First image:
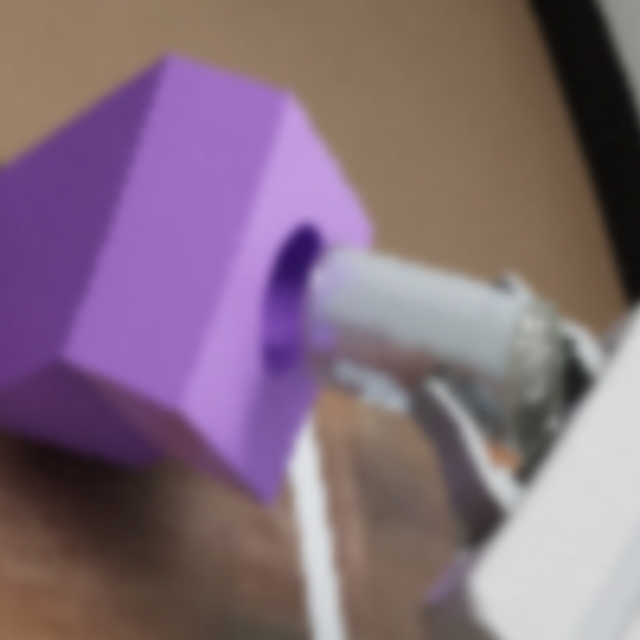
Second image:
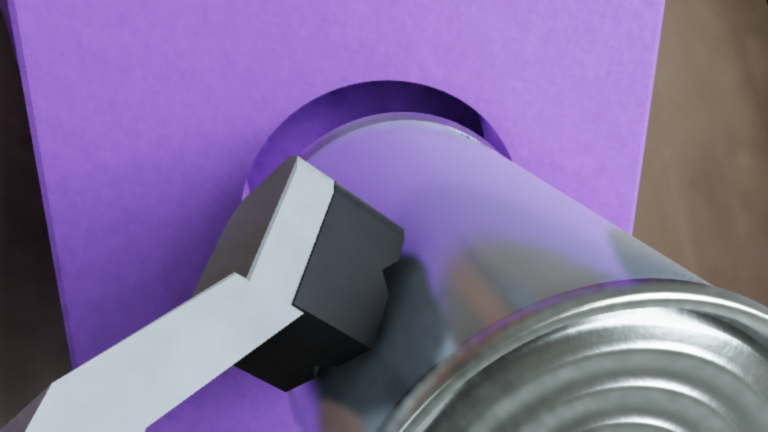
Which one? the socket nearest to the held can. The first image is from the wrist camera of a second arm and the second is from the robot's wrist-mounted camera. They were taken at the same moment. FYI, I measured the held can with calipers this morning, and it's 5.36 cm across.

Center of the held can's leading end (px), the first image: (331, 315)
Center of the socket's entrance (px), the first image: (293, 300)
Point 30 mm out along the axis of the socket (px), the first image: (361, 331)
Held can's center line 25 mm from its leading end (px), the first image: (388, 332)
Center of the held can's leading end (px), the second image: (396, 250)
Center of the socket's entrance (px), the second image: (382, 217)
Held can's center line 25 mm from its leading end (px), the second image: (431, 300)
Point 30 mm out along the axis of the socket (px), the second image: (402, 286)
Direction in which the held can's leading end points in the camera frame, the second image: [-0.22, -0.28, 0.93]
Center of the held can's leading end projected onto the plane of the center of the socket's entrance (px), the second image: (385, 214)
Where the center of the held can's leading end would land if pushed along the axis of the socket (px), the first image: (293, 298)
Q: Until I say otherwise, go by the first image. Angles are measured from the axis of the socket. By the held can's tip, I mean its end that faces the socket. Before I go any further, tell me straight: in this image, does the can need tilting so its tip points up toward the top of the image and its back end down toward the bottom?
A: Yes
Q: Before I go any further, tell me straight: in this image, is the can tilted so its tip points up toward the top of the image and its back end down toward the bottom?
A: No
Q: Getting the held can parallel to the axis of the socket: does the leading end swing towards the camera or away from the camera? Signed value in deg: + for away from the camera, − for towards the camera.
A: -6
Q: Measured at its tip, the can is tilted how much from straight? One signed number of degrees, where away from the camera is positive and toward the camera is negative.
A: +6°
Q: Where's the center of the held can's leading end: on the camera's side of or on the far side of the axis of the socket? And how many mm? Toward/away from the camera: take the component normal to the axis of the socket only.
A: 0 mm
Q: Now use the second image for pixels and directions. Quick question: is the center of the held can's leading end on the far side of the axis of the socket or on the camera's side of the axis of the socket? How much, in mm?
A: 0 mm
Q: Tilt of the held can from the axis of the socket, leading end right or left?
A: Left
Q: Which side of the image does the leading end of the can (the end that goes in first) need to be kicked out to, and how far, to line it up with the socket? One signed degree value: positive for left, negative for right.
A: -7°
